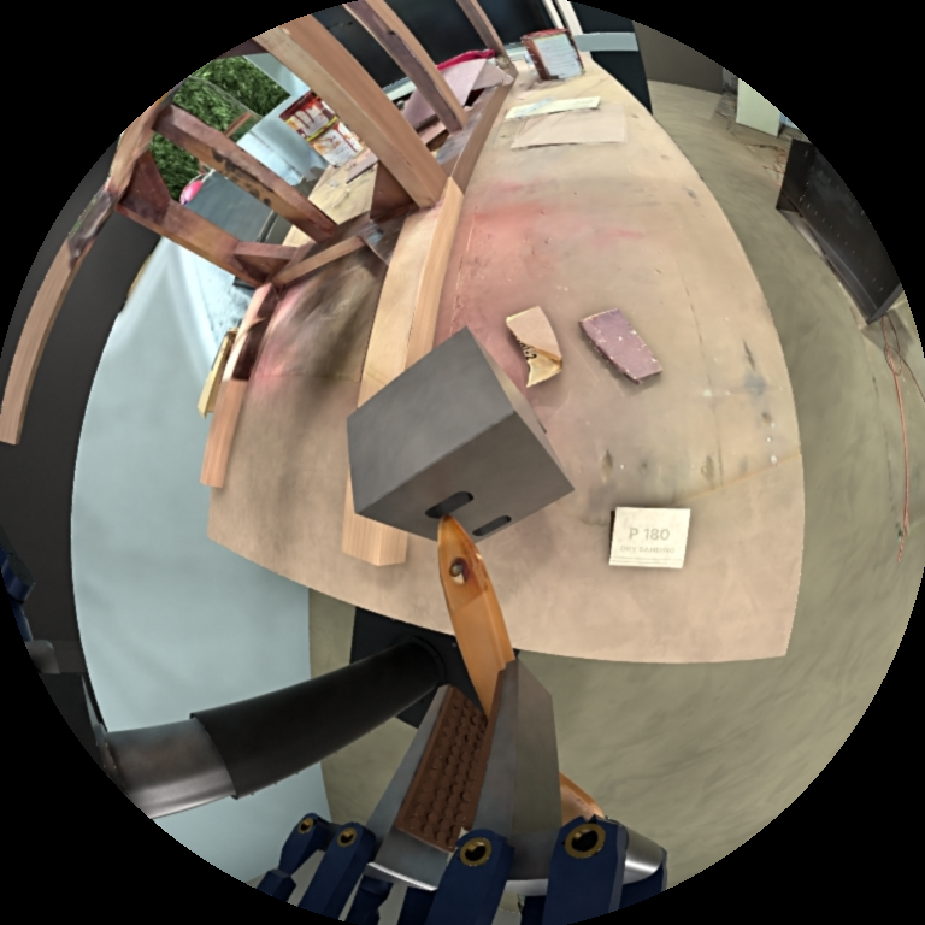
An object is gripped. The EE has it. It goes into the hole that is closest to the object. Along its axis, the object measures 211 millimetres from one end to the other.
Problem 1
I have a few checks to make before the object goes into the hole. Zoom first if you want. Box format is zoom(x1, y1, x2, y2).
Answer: zoom(330, 410, 540, 620)
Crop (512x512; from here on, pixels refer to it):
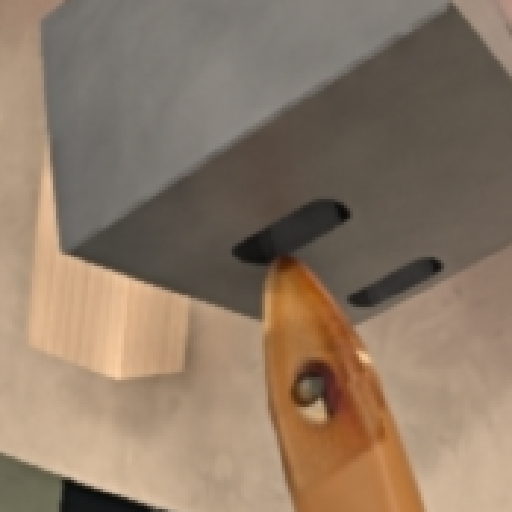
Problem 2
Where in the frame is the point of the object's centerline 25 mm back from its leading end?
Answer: [313, 362]
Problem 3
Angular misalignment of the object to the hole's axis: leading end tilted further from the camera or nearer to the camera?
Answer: further
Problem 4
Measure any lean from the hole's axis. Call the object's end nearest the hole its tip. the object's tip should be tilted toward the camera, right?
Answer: yes
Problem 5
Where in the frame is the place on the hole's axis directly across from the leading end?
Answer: [293, 241]
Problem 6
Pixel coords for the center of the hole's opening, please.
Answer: [291, 233]
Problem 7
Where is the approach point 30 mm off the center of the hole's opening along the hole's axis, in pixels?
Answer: [336, 379]
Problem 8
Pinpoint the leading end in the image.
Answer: [282, 257]
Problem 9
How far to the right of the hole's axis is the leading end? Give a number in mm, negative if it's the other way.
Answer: -2.9
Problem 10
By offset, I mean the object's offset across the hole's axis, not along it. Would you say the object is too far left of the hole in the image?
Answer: Yes
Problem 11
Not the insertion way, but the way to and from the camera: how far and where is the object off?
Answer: 5.1 mm too far from the camera
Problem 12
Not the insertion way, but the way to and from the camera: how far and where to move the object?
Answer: 5.1 mm closer to the camera
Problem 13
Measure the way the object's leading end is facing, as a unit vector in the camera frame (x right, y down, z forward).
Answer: [-0.25, -0.63, 0.73]
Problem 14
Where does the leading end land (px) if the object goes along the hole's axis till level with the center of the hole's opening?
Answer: [280, 249]
